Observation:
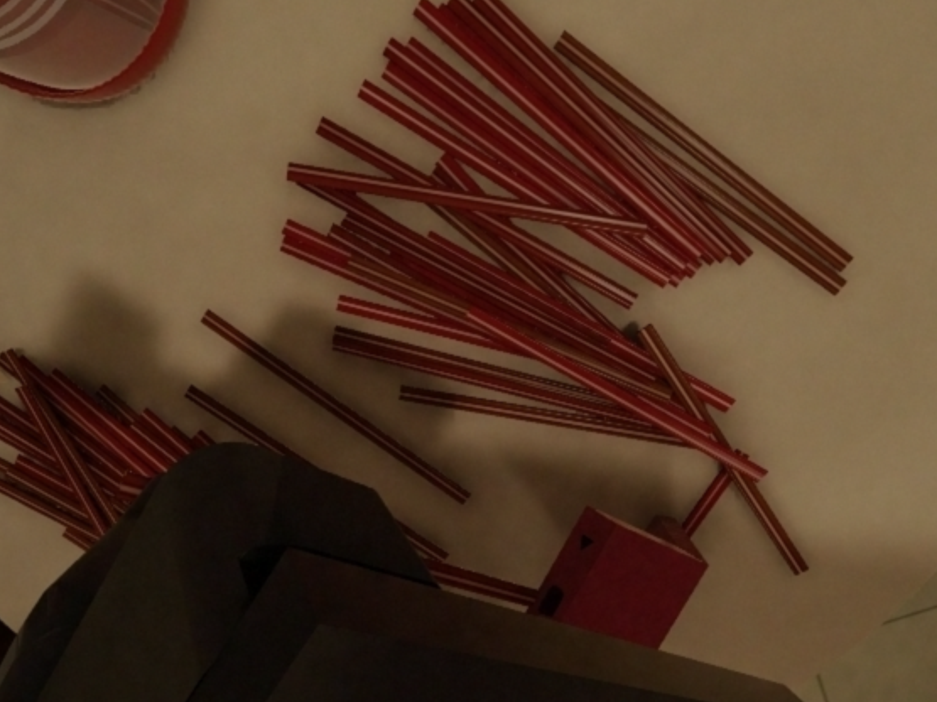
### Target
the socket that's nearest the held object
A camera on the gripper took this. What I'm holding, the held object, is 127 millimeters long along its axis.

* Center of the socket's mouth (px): [550, 602]
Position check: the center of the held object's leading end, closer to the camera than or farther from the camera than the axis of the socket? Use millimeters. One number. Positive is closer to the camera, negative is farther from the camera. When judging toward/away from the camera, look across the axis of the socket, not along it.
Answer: -5.1
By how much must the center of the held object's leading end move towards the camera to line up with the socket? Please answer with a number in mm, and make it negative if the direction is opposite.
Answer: 5.1
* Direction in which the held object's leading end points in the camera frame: [0.74, 0.30, 0.61]
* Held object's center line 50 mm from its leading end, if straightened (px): [415, 564]
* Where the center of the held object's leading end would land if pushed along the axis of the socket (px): [538, 599]
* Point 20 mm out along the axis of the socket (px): [508, 589]
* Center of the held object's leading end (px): [534, 598]
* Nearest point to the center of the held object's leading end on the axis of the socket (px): [547, 601]
